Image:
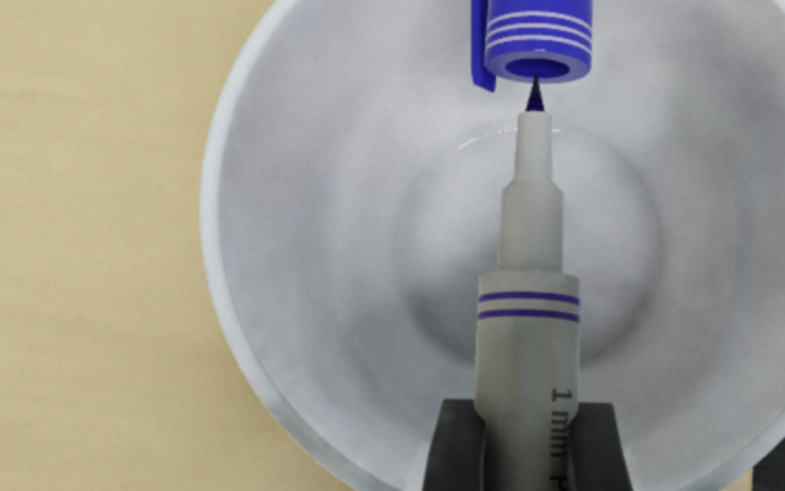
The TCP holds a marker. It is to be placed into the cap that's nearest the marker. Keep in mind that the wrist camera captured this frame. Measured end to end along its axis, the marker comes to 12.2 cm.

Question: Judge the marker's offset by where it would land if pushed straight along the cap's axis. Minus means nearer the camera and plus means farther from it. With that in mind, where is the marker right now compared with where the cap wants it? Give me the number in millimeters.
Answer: -3.0 mm

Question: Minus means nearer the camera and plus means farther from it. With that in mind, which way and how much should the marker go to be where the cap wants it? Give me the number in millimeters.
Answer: +3.0 mm

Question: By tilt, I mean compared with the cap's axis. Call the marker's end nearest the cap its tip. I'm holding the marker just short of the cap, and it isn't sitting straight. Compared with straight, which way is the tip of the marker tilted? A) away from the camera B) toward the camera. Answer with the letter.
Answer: A
